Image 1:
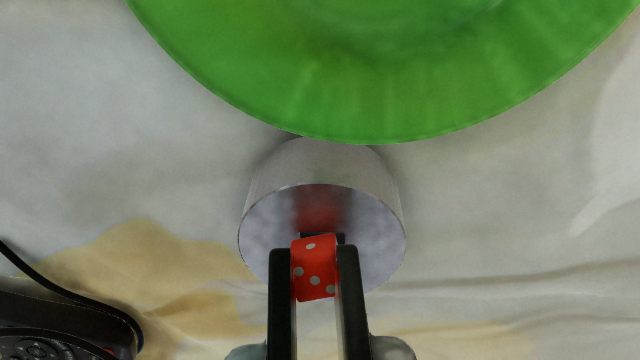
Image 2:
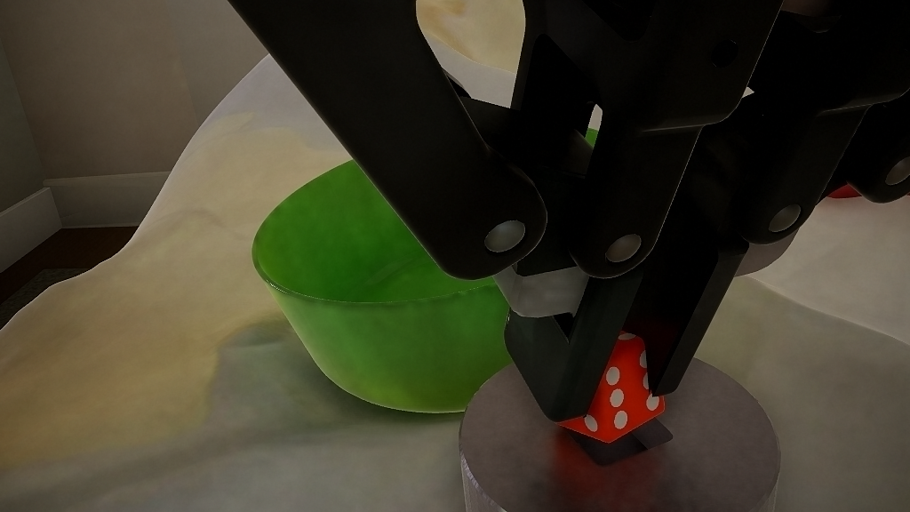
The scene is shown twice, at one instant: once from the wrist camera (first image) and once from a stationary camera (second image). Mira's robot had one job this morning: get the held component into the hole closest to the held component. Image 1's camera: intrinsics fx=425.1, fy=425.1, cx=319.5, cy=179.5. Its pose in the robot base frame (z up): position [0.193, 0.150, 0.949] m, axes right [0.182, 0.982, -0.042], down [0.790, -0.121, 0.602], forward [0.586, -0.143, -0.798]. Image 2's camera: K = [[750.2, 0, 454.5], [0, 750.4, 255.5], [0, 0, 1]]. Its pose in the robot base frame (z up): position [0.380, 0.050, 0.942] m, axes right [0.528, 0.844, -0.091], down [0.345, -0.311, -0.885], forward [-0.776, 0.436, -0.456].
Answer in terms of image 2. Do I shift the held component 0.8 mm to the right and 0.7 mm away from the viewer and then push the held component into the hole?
No. Tilt the held component's back end 10° to the right and 13° toward the viewer, pivoting on its leading end. Turn it 14° clockwise, as seen from its back end. Then make that move, and push it straight in.
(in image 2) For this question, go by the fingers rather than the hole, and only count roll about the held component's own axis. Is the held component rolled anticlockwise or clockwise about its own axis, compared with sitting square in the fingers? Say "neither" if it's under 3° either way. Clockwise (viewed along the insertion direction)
Anticlockwise
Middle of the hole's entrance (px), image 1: (321, 249)
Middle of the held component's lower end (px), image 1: (318, 254)
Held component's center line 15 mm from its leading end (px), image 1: (314, 279)
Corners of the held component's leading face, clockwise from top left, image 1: (290, 239), (334, 230), (345, 269), (302, 277)
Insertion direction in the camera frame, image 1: [0.04, -0.60, 0.80]
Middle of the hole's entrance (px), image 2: (612, 426)
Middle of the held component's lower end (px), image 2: (608, 418)
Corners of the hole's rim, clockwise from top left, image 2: (552, 415), (625, 389), (677, 438), (599, 468)
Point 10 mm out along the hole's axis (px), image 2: (613, 383)
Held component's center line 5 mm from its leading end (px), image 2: (604, 394)
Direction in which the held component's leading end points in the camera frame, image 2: [0.21, 0.96, 0.20]
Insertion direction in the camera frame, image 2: [0.09, 0.89, 0.46]
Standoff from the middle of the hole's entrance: 2.3 mm
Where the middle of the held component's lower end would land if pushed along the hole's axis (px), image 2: (608, 428)
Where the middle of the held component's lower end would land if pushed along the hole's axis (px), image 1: (318, 249)
